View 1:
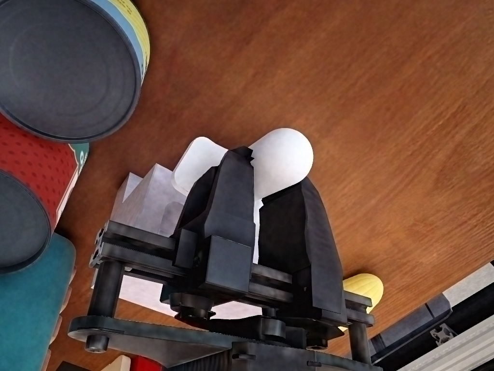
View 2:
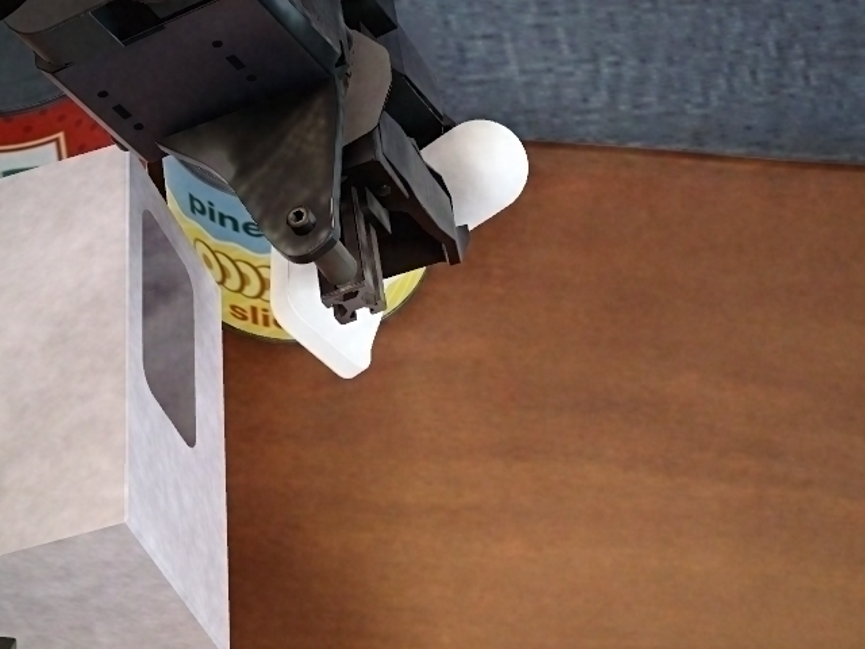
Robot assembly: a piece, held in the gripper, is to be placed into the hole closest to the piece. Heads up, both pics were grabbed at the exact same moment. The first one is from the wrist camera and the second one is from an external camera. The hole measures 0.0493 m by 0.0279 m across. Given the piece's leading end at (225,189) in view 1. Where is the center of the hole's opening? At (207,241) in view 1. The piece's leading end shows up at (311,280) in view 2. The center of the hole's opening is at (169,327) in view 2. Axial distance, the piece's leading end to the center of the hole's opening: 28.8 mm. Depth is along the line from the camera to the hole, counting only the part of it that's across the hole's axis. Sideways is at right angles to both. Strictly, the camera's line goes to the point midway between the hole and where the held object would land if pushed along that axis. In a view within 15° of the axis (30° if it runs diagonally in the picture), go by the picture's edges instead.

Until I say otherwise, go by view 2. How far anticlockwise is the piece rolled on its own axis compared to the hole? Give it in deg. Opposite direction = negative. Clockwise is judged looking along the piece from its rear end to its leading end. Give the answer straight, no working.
-9

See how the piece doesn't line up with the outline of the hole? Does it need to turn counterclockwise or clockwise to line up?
counterclockwise

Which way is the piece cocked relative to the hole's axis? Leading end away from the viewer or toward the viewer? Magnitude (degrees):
Away, 13°

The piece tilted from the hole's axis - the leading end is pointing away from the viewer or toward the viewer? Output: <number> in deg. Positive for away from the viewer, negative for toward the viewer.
13

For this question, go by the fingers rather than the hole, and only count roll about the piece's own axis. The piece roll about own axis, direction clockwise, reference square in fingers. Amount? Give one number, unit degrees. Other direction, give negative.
14

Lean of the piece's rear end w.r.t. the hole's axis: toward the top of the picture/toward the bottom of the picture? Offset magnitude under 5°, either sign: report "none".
Up

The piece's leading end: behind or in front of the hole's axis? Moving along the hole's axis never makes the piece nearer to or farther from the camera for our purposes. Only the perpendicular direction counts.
Behind

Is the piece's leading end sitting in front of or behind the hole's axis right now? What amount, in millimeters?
Behind, 13.3 mm
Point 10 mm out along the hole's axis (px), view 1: (218,233)
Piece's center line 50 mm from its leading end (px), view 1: (290,155)
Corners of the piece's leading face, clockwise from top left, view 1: (194,135), (278,194), (256,243), (165,183)
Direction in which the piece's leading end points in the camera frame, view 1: [-0.47, 0.23, 0.85]
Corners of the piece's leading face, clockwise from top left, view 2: (271,174), (352,244), (353,389), (267,318)
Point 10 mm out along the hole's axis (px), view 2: (213,314)
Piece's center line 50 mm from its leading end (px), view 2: (494,153)
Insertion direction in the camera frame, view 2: [-0.94, 0.26, 0.21]
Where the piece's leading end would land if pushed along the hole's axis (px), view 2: (184,315)
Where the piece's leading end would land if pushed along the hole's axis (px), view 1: (192,218)

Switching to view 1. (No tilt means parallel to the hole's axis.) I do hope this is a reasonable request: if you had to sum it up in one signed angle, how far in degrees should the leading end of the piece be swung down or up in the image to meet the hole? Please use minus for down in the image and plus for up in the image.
-7°

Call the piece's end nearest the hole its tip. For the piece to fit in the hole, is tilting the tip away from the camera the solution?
No

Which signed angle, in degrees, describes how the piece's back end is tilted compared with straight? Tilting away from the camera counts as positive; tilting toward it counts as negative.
-20°
